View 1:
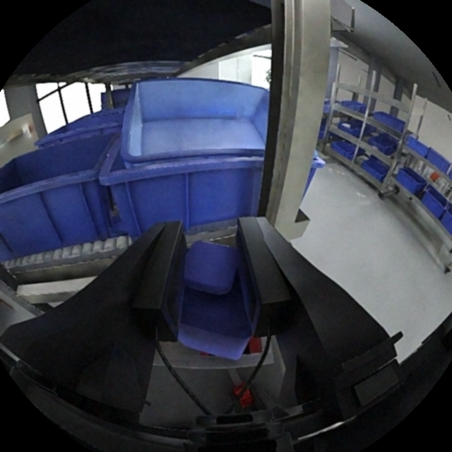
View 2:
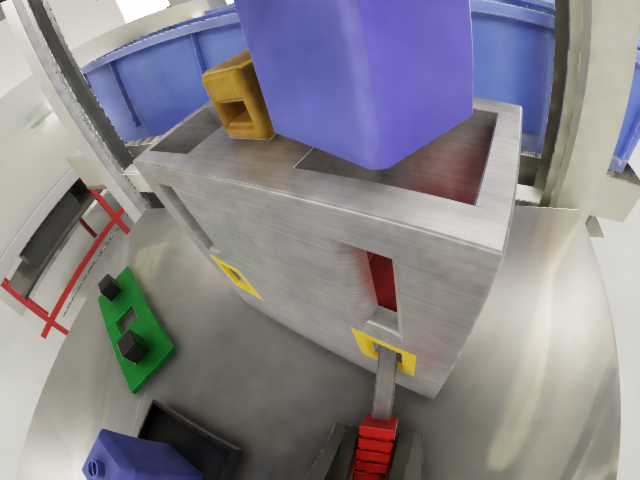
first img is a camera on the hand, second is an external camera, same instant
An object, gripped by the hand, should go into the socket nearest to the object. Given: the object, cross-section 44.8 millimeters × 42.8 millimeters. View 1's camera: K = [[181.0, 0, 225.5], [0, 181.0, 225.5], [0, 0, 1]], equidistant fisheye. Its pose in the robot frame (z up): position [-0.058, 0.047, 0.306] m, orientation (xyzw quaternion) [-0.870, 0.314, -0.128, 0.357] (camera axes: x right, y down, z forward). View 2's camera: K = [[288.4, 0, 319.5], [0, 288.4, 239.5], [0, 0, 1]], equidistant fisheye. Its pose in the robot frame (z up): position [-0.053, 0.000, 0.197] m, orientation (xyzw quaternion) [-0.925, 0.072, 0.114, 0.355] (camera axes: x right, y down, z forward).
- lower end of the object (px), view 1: (217, 329)
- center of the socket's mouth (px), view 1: (229, 328)
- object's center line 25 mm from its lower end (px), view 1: (216, 318)
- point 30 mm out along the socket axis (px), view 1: (230, 319)
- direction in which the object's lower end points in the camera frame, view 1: [0.00, 0.76, 0.64]
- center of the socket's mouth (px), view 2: (405, 133)
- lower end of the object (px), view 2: (371, 118)
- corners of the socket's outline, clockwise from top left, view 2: (293, 167), (366, 98), (497, 112), (474, 204)
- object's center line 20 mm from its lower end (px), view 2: (361, 50)
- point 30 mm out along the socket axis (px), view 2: (389, 27)
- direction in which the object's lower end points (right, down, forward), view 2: [0.21, 0.70, 0.68]
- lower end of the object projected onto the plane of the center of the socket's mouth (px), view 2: (374, 131)
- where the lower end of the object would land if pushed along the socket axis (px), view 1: (217, 330)
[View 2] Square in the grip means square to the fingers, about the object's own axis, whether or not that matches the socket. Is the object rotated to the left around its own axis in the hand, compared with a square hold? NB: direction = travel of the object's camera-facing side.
yes
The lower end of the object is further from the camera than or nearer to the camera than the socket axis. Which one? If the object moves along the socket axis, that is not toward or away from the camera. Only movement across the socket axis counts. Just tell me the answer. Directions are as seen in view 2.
further
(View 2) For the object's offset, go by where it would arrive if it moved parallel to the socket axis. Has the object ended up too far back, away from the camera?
Yes
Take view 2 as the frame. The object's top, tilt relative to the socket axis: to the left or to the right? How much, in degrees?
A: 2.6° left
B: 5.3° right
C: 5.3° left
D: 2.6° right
D
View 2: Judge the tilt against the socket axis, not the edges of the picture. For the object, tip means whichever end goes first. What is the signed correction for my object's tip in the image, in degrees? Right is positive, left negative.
2.6°
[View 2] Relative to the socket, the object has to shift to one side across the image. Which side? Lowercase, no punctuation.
right
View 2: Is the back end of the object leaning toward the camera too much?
No
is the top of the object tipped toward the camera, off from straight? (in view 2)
no
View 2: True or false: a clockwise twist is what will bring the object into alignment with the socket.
False
